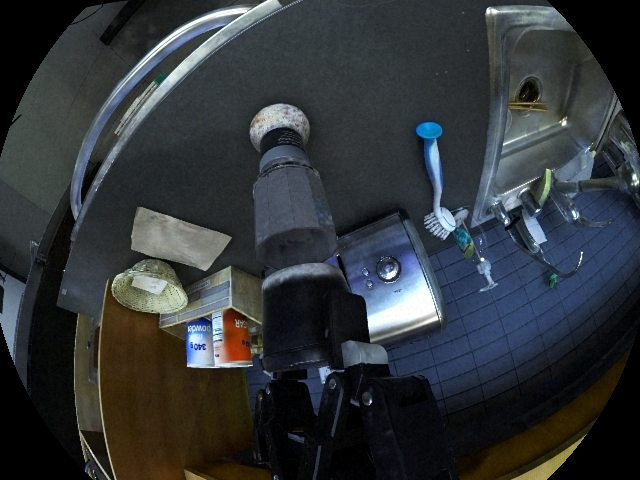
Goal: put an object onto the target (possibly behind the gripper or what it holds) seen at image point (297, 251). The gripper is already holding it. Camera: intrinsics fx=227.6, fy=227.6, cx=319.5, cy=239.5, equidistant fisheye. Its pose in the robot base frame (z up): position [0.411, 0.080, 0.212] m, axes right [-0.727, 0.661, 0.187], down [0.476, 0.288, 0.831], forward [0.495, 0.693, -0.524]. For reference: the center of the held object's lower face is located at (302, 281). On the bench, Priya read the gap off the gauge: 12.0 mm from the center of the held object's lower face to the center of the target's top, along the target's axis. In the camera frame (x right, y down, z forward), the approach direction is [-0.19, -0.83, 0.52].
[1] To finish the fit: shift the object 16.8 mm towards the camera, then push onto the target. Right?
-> Yes. It's already straight, so go ahead.
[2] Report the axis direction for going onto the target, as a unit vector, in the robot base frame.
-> [0.00, 0.00, -1.00]
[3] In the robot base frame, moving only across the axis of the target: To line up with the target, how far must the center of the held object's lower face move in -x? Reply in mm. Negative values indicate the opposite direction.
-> +11.4
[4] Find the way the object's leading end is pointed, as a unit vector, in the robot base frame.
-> [0.01, 0.00, -1.00]
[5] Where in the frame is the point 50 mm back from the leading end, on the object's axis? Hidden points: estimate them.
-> (318, 362)
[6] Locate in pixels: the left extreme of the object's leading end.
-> (263, 287)
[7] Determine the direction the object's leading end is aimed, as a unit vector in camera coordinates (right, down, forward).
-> [-0.20, -0.83, 0.53]
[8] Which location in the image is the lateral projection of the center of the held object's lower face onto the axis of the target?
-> (300, 270)
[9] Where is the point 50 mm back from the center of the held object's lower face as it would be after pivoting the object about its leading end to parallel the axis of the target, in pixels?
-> (317, 362)
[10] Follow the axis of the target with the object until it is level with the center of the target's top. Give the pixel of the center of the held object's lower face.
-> (299, 264)
